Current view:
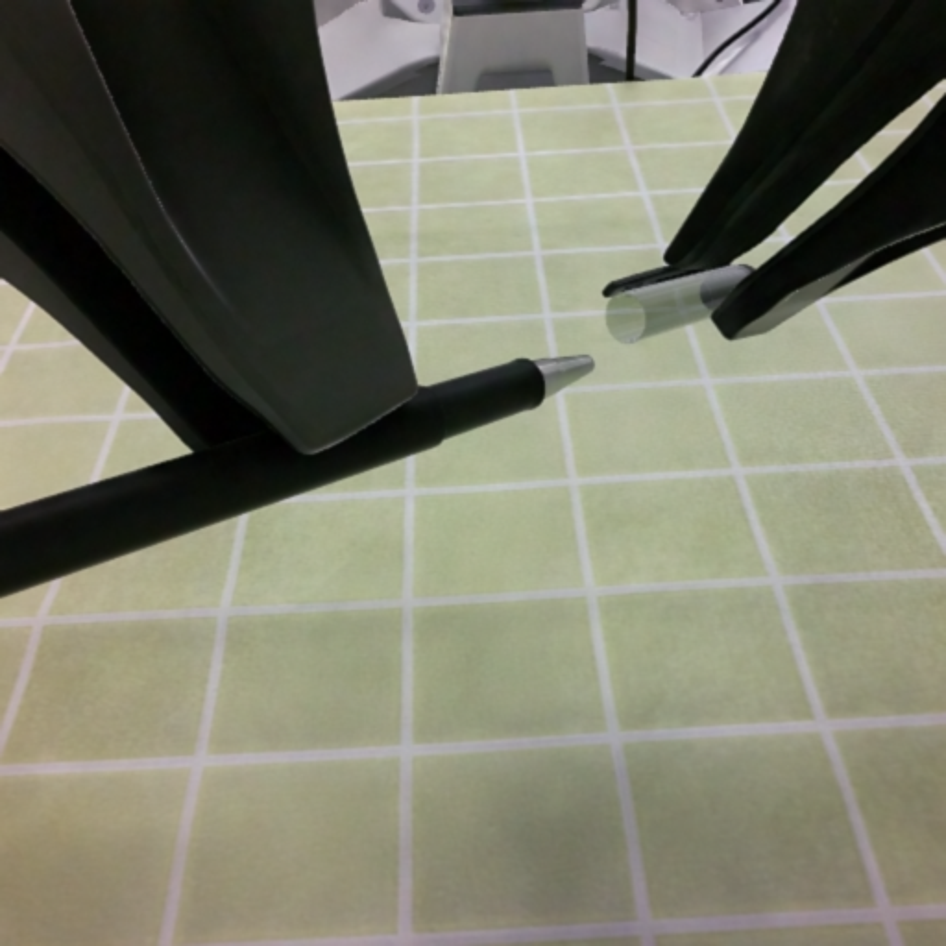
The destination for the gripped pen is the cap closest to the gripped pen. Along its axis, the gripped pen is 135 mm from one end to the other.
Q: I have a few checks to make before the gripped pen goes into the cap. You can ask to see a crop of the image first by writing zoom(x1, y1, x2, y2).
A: zoom(430, 160, 760, 490)
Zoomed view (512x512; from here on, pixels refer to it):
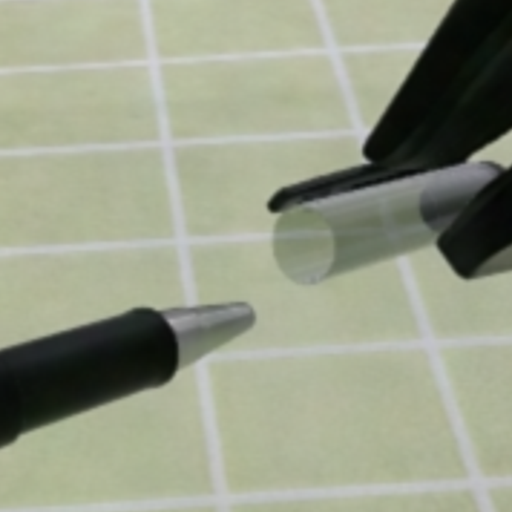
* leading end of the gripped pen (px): (245, 315)
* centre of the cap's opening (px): (303, 245)
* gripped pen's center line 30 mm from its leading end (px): (45, 380)
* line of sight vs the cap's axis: 38°
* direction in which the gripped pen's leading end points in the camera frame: [0.73, -0.29, 0.62]
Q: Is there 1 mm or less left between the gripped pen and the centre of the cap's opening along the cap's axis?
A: no
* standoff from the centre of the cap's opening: 18.8 mm
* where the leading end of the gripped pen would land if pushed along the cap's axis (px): (346, 283)
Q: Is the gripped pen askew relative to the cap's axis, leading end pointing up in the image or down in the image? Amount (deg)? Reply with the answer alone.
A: 0°
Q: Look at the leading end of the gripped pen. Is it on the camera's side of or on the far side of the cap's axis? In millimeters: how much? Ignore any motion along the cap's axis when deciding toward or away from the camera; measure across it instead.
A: camera's side, 4.7 mm
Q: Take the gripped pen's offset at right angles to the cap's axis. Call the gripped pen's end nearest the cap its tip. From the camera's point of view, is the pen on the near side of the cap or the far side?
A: The near side.
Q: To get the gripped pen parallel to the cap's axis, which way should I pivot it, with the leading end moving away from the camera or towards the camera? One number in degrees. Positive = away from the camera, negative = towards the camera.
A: +1
